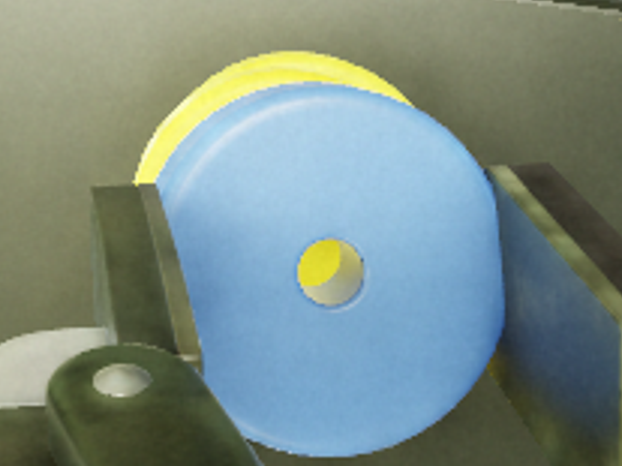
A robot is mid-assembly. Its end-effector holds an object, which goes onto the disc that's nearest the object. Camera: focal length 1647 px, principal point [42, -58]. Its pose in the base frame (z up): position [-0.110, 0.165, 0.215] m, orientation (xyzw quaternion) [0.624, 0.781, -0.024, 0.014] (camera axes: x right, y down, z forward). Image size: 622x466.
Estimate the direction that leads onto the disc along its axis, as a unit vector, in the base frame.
[0.00, 0.00, -1.00]
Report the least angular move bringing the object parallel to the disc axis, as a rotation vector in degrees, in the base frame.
[5, 2, 0]
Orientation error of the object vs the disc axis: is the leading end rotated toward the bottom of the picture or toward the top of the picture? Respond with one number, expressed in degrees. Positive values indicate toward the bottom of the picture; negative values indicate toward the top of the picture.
1
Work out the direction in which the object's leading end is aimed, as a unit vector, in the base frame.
[0.03, -0.08, -1.00]
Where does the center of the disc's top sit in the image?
[288, 227]
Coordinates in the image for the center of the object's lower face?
[309, 255]
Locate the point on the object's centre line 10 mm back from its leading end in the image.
[330, 271]
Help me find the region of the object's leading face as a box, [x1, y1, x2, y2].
[136, 80, 481, 430]
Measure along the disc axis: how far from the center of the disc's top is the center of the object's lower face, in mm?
Can't tell exactly from nearly end-on: about 16 to 37 mm. A side view would settle it.
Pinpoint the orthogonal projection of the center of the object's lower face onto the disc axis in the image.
[306, 256]
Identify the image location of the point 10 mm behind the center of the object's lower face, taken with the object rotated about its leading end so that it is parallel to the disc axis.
[321, 272]
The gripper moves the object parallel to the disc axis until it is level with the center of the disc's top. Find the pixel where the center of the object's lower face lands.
[291, 227]
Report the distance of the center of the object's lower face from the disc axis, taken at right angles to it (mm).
0
